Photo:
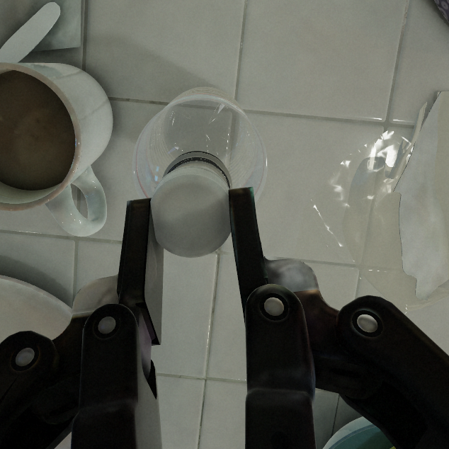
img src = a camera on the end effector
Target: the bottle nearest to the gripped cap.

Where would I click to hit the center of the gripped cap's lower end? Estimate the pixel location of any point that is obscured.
x=192, y=206

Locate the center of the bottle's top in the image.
x=195, y=194

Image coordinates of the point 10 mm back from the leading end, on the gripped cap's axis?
x=191, y=215

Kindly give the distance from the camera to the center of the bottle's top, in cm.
18.7 cm

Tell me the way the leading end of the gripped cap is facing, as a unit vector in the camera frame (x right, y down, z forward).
[0.03, -0.19, 0.98]

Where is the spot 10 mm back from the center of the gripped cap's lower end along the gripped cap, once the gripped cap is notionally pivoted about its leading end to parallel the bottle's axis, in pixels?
x=191, y=216

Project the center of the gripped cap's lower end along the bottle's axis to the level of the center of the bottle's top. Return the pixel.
x=195, y=186

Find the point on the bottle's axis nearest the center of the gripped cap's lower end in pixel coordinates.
x=192, y=216

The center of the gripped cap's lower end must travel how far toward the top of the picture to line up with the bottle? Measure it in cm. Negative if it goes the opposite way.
-0.31

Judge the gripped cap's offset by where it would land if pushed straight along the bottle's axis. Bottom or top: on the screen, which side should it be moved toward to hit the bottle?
bottom

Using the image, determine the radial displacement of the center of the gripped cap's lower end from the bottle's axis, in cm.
0.31
